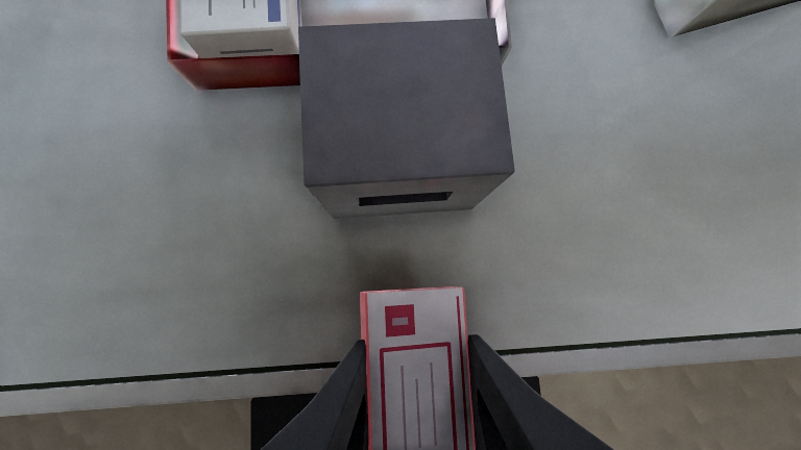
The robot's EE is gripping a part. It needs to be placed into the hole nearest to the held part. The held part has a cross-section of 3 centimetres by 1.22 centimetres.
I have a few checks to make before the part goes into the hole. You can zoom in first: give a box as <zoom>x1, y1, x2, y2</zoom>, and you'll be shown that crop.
<zoom>200, 0, 650, 450</zoom>
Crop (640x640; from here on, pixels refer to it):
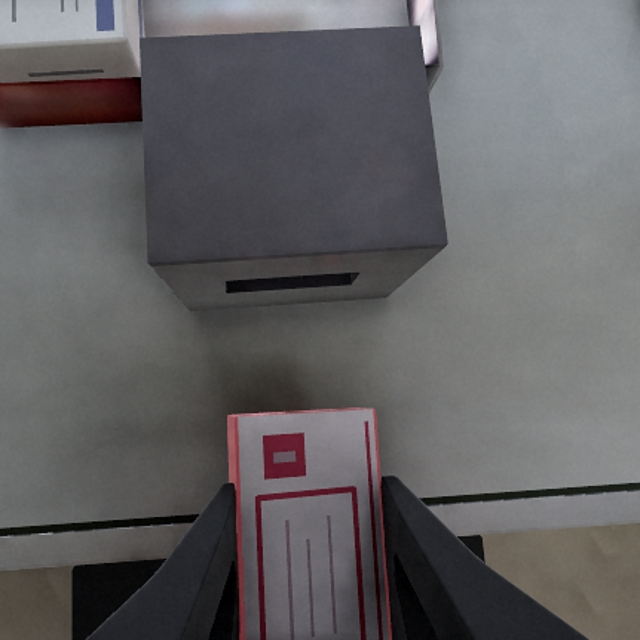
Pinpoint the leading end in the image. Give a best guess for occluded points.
(300, 411)
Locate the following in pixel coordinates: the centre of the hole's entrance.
(290, 283)
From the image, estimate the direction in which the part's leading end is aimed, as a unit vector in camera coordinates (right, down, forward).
[-0.05, -0.99, 0.14]
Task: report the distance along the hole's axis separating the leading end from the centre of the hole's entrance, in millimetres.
30 mm
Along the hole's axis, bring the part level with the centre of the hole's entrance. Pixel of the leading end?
(289, 277)
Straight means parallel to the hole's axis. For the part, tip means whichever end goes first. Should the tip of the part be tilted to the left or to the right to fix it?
The tip should be tilted to the left.
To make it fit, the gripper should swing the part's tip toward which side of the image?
Left
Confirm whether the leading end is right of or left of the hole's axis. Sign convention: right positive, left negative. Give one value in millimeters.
0
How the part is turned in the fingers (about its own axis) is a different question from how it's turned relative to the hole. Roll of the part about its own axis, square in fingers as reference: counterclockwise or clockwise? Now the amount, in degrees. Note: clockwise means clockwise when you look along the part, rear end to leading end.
Clockwise, 14.6 degrees
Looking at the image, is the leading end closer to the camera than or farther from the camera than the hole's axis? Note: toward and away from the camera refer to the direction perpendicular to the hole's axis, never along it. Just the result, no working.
Closer
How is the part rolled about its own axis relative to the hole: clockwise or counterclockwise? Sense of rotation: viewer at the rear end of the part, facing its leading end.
Clockwise
